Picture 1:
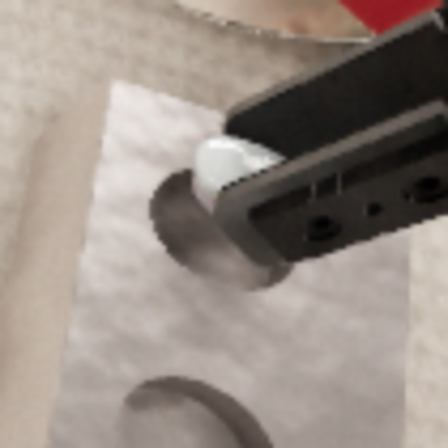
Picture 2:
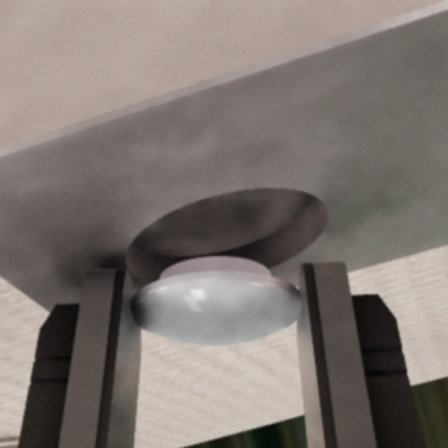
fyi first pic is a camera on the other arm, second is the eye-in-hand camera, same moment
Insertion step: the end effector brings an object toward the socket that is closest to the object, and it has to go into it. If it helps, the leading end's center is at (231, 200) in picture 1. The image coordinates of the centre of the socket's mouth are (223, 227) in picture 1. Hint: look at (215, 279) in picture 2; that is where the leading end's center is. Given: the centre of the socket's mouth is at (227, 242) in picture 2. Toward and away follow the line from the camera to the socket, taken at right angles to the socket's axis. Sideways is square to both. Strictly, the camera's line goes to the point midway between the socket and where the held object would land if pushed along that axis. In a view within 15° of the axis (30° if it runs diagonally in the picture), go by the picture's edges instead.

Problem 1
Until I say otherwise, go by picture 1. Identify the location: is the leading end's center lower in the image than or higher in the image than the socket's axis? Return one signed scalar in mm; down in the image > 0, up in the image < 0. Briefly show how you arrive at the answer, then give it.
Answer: Leading end at (231, 200), socket at (223, 227)
Gap along the axis ≈ 4.7 mm
Pushed straight in, it lands at (213, 211)
Its miss has a component of 20.0 px up in the image
Scale that way ≈ 4.37 px/mm
Offset = 20.0 / 4.37 = 4.6 mm
Answer: -4.6
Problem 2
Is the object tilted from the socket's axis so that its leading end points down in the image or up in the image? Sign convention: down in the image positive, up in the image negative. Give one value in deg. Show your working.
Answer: Leading end at (231, 200)
10 mm back along its center line: (274, 171)
If it were straight, that would be at (273, 175)
The difference has a component of 3.3 px up in the image
At about 4.63 px/mm, that's 3.3 / 4.63 = 0.7 mm
Its rear end leans asin(0.7 / 10) = 4° that way, so its leading end points down in the image
Answer: 4
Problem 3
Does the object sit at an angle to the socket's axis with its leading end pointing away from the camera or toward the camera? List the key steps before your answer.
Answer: Leading end at (231, 200)
10 mm back along its center line: (274, 171)
If it were straight, that would be at (273, 175)
The difference has a component of 5.9 px away from the camera
At about 3.39 px/mm, that's 5.9 / 3.39 = 1.7 mm
Its rear end leans asin(1.7 / 10) = 10° that way, so its leading end points toward the camera
Answer: toward
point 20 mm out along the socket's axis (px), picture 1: (308, 179)
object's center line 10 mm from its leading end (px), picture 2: (216, 334)
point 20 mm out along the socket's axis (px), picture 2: (254, 353)
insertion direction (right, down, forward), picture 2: [-0.20, -0.92, 0.35]
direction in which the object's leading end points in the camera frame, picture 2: [-0.01, -0.93, 0.36]
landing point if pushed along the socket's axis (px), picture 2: (209, 255)
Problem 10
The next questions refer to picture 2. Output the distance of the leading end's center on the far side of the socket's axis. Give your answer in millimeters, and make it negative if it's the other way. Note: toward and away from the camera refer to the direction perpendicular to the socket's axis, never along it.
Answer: 3.2
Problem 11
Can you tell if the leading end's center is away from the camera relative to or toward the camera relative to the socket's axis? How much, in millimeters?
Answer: 3.2 mm away
